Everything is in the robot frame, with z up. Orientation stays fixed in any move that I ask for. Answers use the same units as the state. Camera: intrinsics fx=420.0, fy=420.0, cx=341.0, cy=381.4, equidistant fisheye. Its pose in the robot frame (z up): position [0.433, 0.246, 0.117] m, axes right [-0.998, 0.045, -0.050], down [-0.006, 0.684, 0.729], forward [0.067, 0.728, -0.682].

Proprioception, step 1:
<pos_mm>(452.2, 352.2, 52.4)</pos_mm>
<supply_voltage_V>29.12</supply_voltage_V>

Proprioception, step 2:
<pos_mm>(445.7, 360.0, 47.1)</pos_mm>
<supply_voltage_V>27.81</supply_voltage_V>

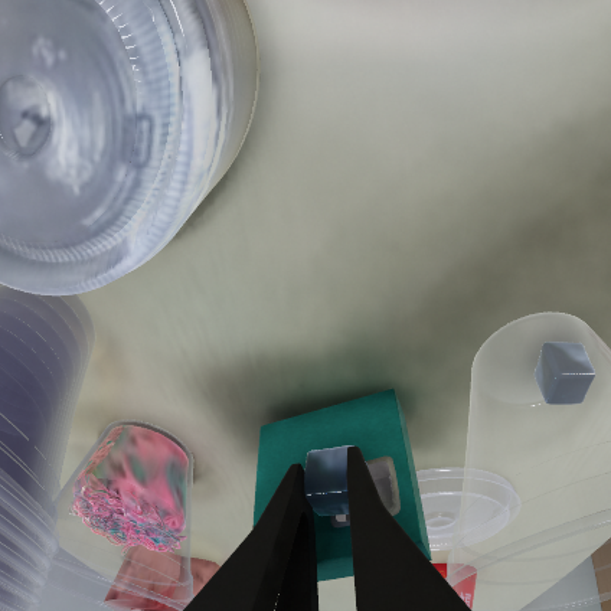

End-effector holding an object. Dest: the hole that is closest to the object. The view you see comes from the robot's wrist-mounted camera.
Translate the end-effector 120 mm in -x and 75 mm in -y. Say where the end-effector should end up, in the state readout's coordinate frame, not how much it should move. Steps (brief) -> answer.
Now at (445.7, 360.0, 47.1)
Move by (-120.0, -75.0, 0.0)
x: 445.7 - 120.0 = 325.7
y: 360.0 - 75.0 = 285.0
z: 47.1 + 0.0 = 47.1
=> (325.7, 285.0, 47.1)
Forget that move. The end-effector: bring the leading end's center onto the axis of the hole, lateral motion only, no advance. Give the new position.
(440.3, 358.3, 45.8)
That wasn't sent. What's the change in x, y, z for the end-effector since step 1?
(-6.5, 7.8, -5.3)
